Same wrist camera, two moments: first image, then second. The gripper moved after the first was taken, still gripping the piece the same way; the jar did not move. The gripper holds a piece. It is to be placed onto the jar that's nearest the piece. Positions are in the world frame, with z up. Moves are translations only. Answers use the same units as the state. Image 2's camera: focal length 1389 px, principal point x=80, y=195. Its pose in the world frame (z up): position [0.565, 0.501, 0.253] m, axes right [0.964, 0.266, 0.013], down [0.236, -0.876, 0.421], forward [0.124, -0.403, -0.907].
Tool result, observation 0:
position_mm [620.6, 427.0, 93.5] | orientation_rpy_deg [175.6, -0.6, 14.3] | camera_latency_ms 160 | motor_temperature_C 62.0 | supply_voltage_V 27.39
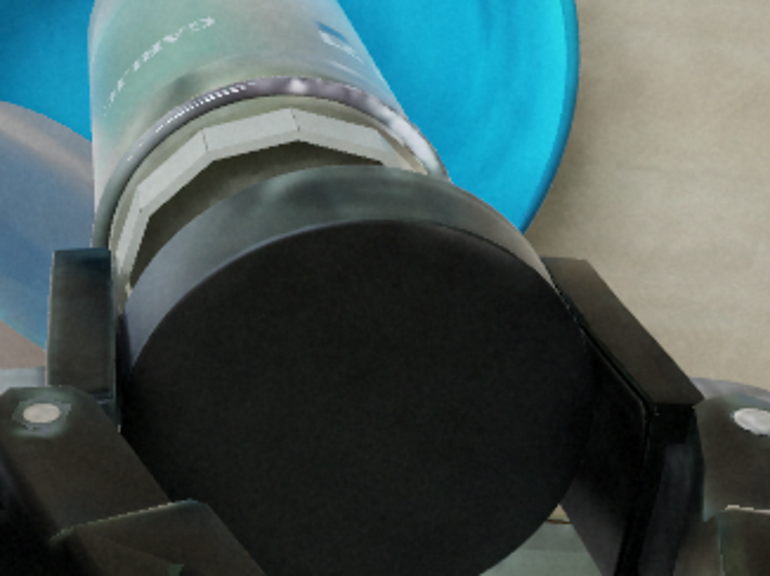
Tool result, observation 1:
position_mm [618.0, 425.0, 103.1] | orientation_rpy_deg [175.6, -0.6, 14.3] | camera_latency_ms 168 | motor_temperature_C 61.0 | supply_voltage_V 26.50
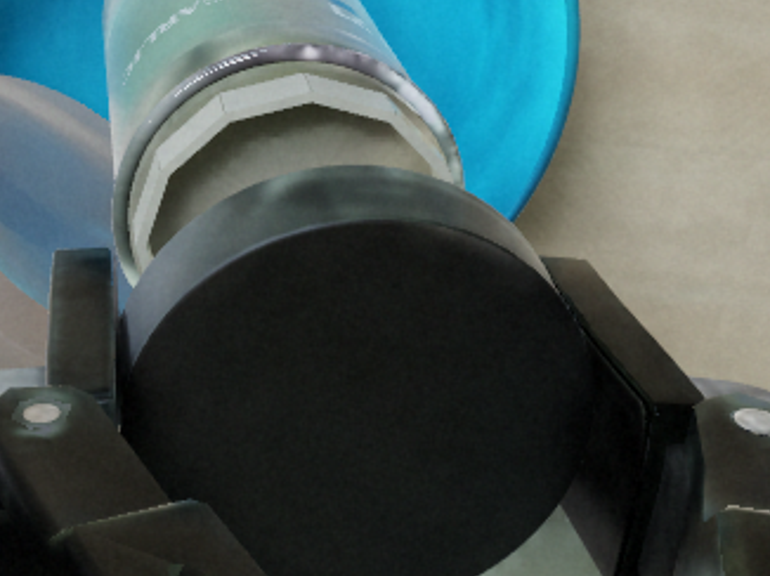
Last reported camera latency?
168 ms
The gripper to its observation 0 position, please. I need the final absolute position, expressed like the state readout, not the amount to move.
[620.6, 427.0, 93.5]
